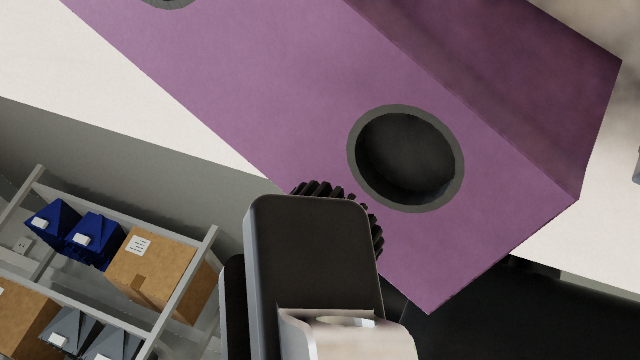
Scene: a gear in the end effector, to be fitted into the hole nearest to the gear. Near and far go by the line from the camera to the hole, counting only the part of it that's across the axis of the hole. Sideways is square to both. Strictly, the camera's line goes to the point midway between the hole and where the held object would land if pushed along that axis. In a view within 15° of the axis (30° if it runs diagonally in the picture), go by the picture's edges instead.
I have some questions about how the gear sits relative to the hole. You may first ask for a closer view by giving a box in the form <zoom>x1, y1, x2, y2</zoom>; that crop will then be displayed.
<zoom>260, 20, 600, 360</zoom>
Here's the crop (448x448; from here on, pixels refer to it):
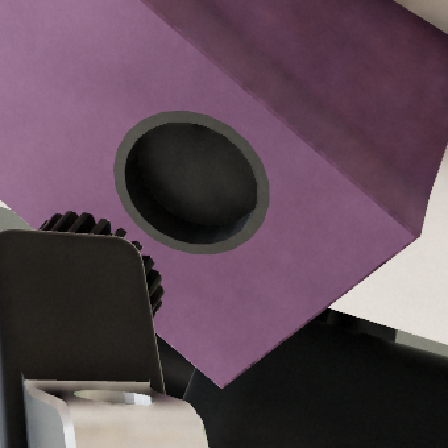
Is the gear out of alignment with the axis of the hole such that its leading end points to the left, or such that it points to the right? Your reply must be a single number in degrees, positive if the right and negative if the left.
2
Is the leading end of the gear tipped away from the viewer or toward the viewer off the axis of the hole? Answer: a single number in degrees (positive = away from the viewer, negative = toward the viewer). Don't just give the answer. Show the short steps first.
If it were straight, the gear would be seen about 41° from end-on
It's seen about 54° from end-on
Its tail end leans 54 - 41 = 13° away from the viewer, so its leading end points toward the viewer
=> -13
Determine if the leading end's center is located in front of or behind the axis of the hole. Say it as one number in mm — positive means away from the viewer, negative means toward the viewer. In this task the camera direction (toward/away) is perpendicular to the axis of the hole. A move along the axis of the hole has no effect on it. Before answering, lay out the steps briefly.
Leading end at (101, 266), hole at (189, 185)
Gap along the axis ≈ 32.6 mm
Pushed straight in, it lands at (170, 168)
Its miss has a component of 3.4 px toward the viewer
Scale that way ≈ 4.68 px/mm
Offset = 3.4 / 4.68 = 0.7 mm
=> -0.7
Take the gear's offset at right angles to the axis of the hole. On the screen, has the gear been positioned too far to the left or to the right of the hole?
It has been positioned too far to the left.
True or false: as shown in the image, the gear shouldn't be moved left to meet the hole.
True
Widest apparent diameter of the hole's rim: 139 px
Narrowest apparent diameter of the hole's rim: 114 px
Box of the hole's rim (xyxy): [124, 122, 256, 244]
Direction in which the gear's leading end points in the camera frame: [0.50, -0.61, 0.62]
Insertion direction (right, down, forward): [0.40, -0.49, 0.78]
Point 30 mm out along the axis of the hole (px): (129, 276)
